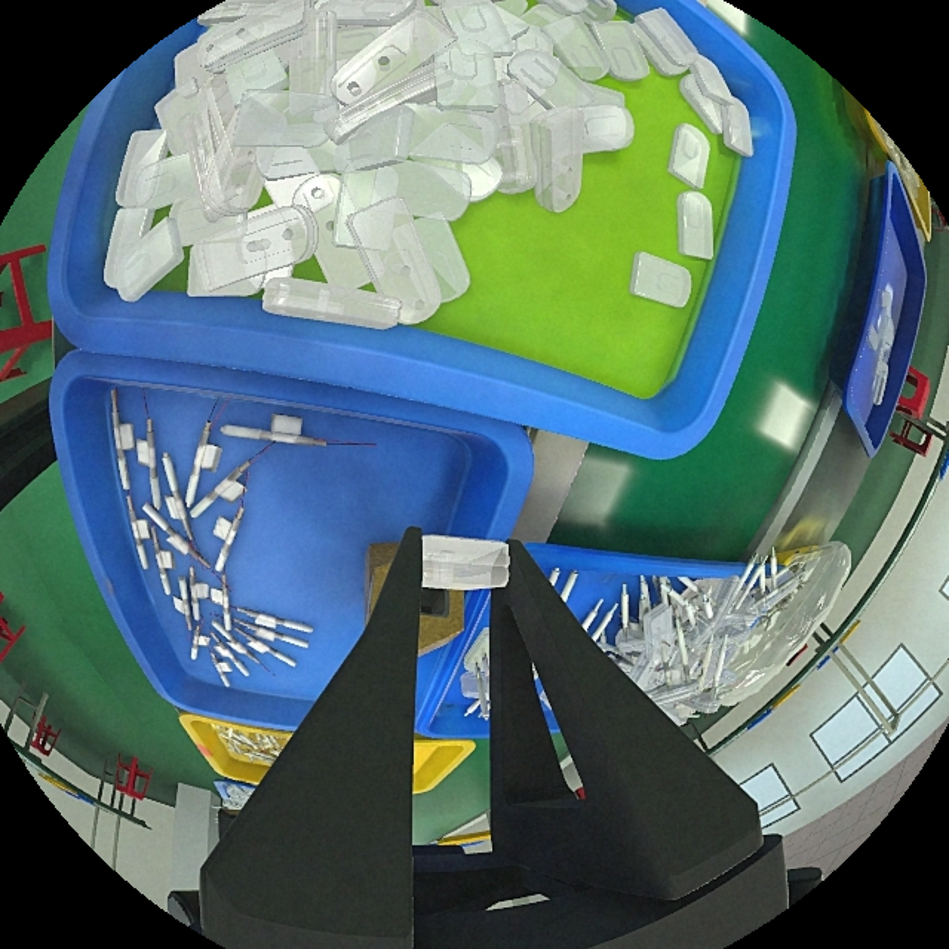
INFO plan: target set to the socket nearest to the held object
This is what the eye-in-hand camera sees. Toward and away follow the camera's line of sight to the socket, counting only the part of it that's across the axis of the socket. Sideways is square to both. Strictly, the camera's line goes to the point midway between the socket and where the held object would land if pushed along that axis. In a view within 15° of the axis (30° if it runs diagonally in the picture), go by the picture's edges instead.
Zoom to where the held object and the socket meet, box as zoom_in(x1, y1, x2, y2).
zoom_in(310, 410, 580, 680)
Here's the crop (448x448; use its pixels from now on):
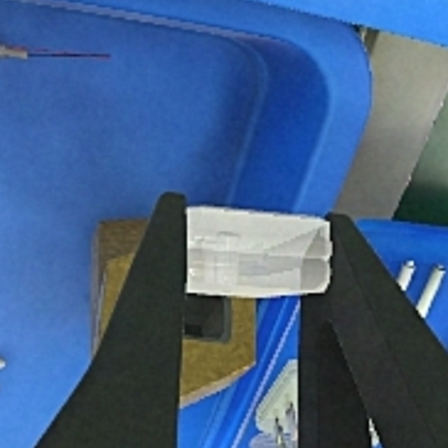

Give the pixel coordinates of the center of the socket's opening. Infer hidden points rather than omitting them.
(180, 312)

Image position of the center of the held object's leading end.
(209, 270)

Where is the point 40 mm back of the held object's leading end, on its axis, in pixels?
(247, 253)

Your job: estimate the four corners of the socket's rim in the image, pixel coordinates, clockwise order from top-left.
(138, 284), (225, 296), (224, 339), (133, 328)

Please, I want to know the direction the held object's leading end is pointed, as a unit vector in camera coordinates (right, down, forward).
[-0.24, 0.32, 0.92]

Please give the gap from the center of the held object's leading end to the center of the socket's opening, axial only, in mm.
36.0 mm

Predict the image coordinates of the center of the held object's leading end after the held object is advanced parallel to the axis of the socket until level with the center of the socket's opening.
(177, 322)

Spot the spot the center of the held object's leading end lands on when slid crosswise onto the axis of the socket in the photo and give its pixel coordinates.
(212, 258)

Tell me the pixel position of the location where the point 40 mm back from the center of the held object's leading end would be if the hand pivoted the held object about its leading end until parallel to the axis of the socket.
(269, 170)

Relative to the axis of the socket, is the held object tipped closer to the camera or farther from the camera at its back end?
closer

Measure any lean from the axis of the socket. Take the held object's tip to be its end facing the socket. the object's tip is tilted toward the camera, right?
no

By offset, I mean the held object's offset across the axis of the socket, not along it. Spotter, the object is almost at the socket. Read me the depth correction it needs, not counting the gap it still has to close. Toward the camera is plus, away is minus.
-2.8 mm

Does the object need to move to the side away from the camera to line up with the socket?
Yes

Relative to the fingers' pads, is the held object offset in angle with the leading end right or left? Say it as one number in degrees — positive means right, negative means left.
0
